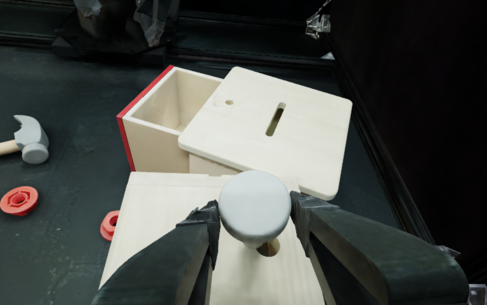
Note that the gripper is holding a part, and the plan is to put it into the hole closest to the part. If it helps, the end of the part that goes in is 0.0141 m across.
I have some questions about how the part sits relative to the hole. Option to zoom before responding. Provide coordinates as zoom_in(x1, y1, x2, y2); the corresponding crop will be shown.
zoom_in(190, 160, 320, 290)
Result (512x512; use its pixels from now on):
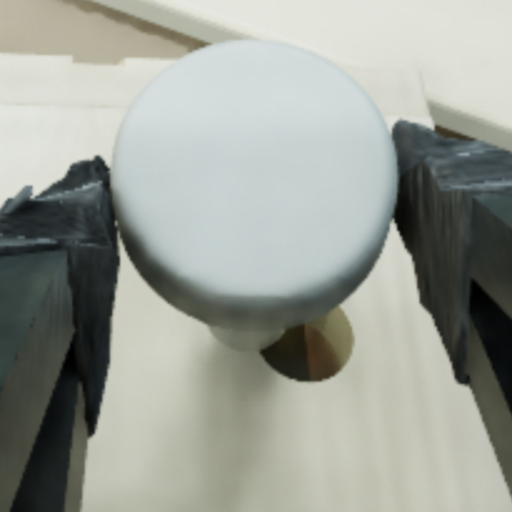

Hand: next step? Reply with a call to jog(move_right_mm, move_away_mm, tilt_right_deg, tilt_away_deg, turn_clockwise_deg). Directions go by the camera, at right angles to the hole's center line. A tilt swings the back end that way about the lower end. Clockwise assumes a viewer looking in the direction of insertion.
jog(9.8, 4.8, 3, 13, 0)
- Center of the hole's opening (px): (304, 333)
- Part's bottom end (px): (247, 307)
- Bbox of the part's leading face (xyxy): [202, 264, 291, 352]
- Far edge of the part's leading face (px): (260, 266)
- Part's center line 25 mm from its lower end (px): (249, 251)
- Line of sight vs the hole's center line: 29°
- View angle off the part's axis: 17°
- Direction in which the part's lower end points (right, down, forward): [0.01, 0.54, 0.84]
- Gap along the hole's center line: 10 mm
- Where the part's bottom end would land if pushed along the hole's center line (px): (238, 338)
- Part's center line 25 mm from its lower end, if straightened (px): (271, 220)
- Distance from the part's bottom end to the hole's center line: 11 mm
